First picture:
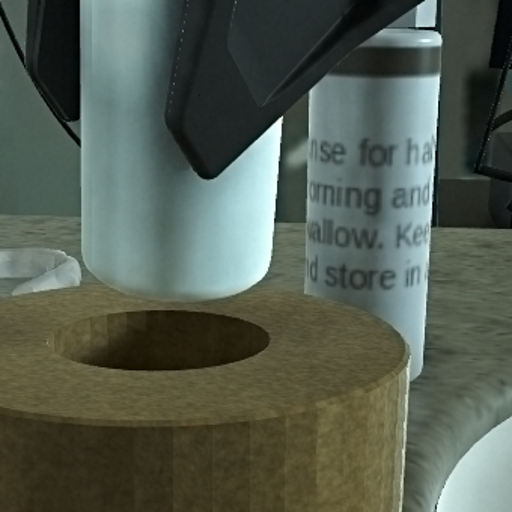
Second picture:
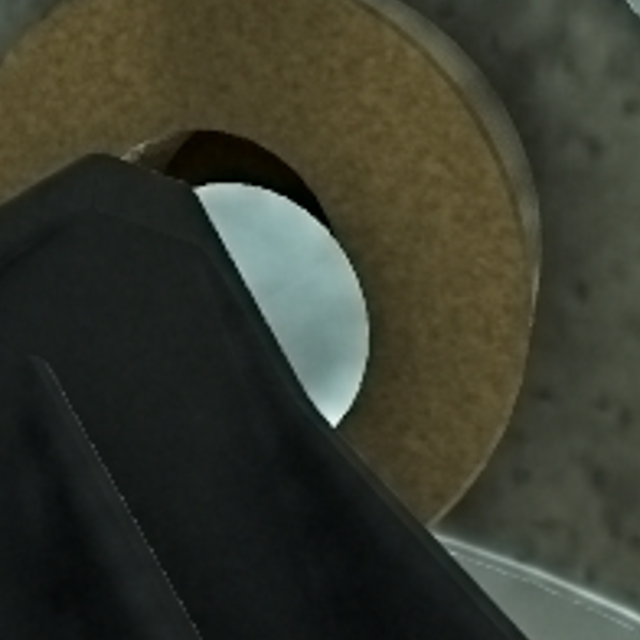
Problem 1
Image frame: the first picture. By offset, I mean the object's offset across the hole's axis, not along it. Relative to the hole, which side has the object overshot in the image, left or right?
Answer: Right
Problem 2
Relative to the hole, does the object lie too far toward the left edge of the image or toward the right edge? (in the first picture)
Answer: It lies too far toward the right edge.
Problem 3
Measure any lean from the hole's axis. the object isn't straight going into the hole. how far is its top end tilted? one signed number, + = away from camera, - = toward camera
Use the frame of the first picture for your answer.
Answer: -10.7°
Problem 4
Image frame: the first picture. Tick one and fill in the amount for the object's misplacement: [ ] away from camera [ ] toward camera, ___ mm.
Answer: Away from camera, 8.5 mm
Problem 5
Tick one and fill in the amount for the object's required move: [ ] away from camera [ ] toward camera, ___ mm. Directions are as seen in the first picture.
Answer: Toward camera, 8.5 mm
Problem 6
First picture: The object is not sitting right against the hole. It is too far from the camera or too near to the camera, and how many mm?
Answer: Too far from the camera, by 8.5 mm.
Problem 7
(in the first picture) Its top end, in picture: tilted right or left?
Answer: right
